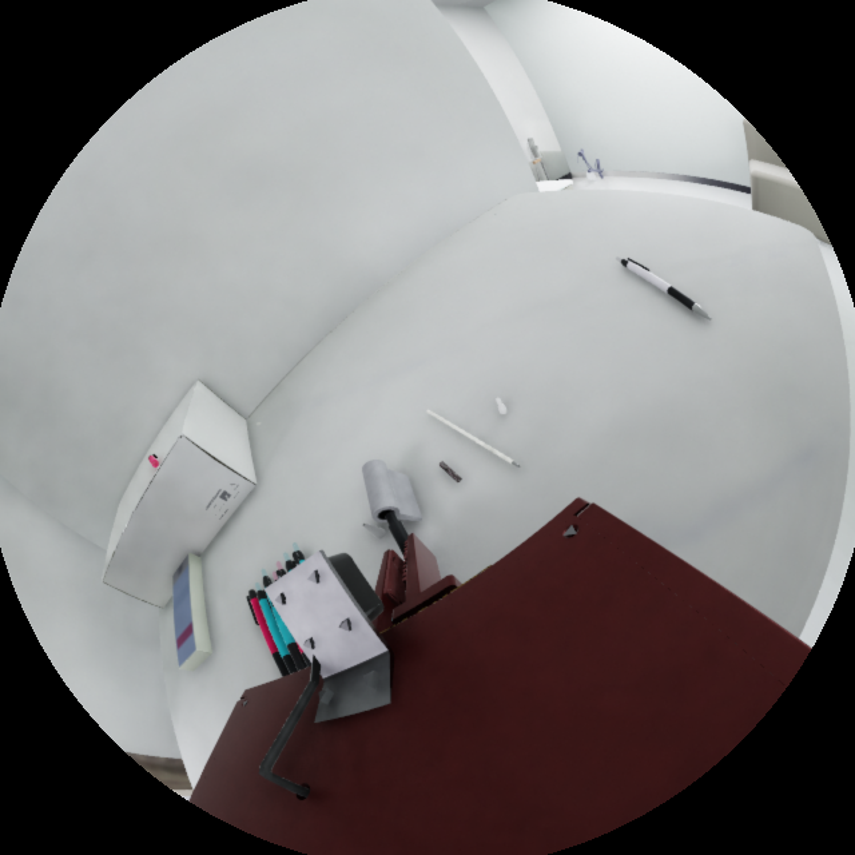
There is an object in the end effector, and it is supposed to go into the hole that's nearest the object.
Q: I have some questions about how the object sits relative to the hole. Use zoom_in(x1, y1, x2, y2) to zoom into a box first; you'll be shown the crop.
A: zoom_in(310, 460, 450, 600)
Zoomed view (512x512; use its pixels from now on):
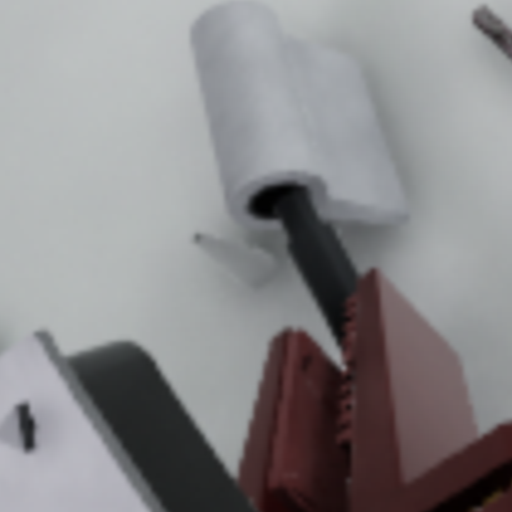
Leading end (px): (291, 203)
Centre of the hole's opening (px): (278, 201)
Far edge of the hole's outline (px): (282, 215)
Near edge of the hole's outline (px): (274, 186)
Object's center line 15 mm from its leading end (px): (325, 266)
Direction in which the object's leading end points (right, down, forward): [-0.47, -0.57, 0.67]
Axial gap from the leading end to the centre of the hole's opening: 1 mm
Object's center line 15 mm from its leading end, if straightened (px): (311, 272)
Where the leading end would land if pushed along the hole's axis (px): (290, 197)
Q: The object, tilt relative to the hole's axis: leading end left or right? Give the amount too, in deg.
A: 11° left
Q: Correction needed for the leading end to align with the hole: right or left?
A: Left
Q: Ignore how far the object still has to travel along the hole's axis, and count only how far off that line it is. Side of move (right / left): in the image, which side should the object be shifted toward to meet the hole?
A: Left
